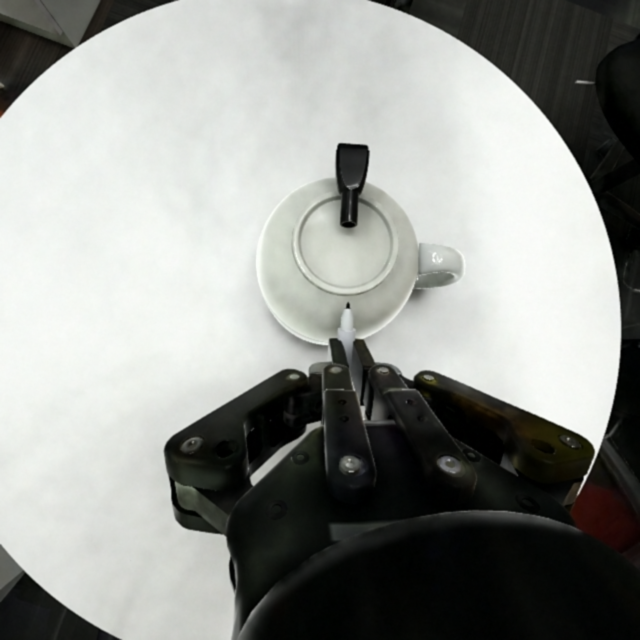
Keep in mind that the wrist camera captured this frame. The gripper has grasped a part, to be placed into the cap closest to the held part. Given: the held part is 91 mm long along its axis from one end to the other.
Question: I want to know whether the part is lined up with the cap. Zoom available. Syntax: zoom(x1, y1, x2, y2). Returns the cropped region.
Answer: zoom(270, 190, 440, 360)
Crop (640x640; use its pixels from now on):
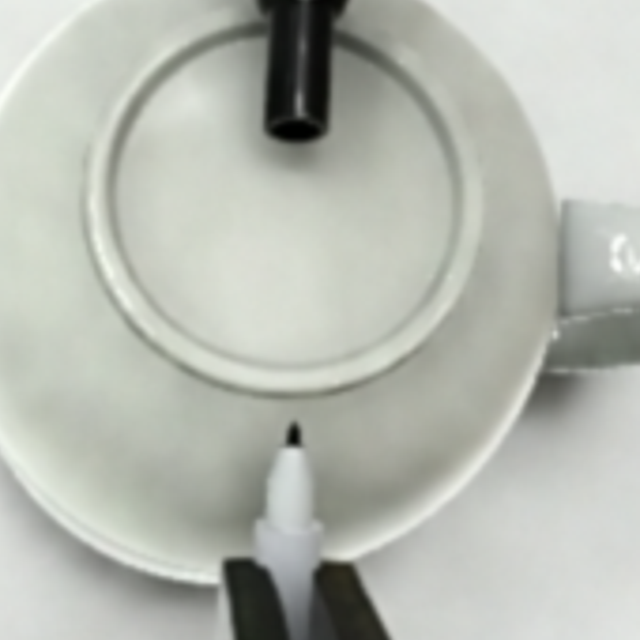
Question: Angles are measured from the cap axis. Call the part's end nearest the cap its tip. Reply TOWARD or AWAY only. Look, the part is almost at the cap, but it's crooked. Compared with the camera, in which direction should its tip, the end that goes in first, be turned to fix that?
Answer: AWAY
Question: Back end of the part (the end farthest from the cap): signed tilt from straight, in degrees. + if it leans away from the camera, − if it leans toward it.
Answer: 19°
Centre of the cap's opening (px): (295, 130)
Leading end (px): (294, 419)
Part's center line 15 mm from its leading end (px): (289, 517)
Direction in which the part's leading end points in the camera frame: [0.03, -0.97, -0.23]
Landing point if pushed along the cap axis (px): (308, 131)
